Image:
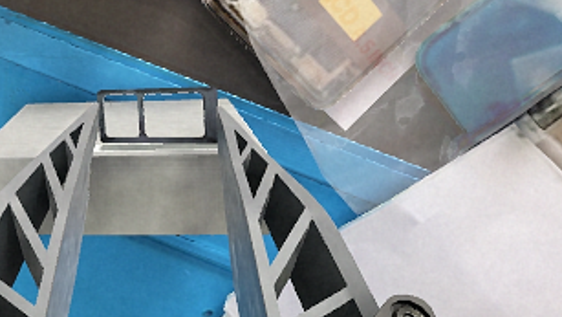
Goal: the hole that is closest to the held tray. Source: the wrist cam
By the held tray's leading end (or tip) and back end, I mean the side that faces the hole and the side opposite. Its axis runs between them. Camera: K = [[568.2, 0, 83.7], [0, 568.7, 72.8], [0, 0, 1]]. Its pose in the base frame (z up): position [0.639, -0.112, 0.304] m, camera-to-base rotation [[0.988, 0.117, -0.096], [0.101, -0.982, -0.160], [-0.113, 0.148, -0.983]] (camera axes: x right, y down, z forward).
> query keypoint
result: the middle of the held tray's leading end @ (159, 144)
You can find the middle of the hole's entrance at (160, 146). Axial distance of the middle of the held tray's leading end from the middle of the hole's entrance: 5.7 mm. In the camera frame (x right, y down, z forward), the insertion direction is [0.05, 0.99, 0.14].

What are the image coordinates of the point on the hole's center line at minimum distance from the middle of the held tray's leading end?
(159, 127)

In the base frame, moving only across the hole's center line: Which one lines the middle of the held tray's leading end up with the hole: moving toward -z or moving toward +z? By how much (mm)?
18.1 mm -z

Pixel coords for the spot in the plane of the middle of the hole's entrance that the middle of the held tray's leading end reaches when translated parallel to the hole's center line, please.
(159, 166)

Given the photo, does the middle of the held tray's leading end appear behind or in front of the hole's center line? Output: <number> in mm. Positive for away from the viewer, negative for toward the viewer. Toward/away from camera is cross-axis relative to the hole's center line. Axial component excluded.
-18.1

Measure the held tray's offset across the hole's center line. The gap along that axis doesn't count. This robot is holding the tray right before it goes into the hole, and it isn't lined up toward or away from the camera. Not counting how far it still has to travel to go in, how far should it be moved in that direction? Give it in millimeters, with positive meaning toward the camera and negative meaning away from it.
-18.1 mm

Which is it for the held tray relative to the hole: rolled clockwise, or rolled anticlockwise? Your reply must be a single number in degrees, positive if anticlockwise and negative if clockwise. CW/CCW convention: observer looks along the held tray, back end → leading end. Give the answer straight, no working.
-1.9

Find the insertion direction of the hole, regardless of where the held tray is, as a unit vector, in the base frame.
[0.15, -0.99, 0.00]

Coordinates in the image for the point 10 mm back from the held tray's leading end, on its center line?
(158, 105)

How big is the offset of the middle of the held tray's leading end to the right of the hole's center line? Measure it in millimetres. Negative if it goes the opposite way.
-0.3

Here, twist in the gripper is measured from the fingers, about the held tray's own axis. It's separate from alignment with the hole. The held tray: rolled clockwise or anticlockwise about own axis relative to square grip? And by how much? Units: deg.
1.9 deg clockwise

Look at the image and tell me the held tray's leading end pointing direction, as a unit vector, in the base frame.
[0.15, -0.96, 0.24]

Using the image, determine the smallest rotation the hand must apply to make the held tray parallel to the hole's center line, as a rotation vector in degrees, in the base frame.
[14, 2, 0]

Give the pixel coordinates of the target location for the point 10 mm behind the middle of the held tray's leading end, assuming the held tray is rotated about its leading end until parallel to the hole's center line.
(158, 106)

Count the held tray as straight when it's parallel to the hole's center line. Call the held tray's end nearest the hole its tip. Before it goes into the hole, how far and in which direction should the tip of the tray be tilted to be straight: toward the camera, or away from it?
14.2° away from the camera

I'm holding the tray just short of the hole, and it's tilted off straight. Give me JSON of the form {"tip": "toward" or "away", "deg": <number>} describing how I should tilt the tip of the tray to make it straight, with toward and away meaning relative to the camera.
{"tip": "away", "deg": 14.2}

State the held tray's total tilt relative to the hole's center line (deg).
14.2
